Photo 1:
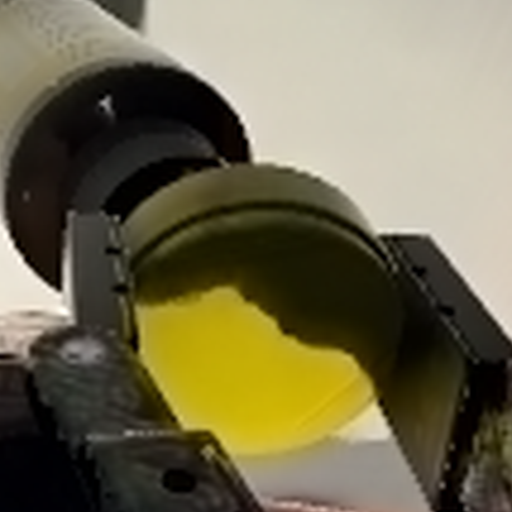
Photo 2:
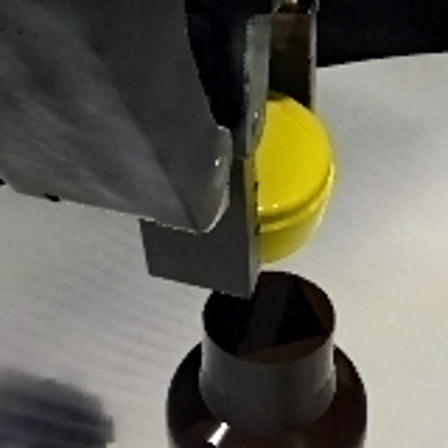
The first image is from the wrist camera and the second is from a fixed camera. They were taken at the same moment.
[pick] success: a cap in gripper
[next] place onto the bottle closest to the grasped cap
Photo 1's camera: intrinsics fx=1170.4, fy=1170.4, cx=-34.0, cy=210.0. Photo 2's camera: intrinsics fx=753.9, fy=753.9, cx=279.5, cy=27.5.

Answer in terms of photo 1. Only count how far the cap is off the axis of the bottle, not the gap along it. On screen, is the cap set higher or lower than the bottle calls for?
higher
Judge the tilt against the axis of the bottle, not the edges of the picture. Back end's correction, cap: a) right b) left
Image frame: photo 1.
a
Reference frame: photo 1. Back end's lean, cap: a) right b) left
b
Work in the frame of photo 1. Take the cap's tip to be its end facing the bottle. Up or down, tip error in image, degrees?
Up 9°
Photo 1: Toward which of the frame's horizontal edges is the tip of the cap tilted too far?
Toward the top edge
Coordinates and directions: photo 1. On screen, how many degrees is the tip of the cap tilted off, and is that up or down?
9°, up
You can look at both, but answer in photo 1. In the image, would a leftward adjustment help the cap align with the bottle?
No
